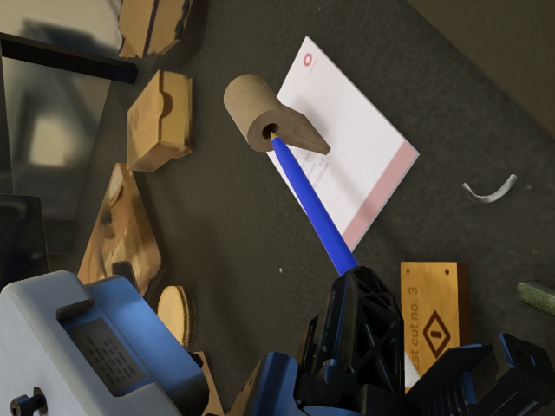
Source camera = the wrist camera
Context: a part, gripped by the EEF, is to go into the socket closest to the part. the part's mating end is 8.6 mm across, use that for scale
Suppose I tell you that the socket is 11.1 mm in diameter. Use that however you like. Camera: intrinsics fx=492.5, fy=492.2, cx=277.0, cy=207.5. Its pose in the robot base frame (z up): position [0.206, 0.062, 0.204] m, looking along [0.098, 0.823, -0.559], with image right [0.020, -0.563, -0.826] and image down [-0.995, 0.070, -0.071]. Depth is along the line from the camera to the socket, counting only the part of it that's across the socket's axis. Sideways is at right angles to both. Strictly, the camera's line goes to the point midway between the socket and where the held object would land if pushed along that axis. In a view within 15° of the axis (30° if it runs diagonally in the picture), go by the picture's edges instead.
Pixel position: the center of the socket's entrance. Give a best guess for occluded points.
[270, 131]
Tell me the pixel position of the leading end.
[271, 132]
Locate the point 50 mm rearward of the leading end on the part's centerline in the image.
[300, 184]
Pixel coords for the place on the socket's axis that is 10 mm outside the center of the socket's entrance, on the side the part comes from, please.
[277, 141]
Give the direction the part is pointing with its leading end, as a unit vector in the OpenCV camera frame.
[-0.30, -0.63, 0.72]
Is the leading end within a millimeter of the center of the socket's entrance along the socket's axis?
yes
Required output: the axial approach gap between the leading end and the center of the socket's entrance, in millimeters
0.8 mm
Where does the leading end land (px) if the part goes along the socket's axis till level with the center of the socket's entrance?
[270, 131]
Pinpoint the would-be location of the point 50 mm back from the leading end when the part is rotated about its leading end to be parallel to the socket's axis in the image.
[308, 186]
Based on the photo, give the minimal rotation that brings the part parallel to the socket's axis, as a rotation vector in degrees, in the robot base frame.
[4, -4, -1]
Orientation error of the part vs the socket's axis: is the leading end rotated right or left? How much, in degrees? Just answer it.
right, 3.2°
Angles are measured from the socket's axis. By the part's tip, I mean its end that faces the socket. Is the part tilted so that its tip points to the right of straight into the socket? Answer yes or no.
yes
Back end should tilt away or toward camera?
away
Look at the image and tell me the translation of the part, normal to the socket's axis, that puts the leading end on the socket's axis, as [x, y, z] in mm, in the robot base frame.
[0.2, -0.2, 0.0]
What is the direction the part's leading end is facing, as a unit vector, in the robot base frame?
[0.69, 0.72, -0.11]
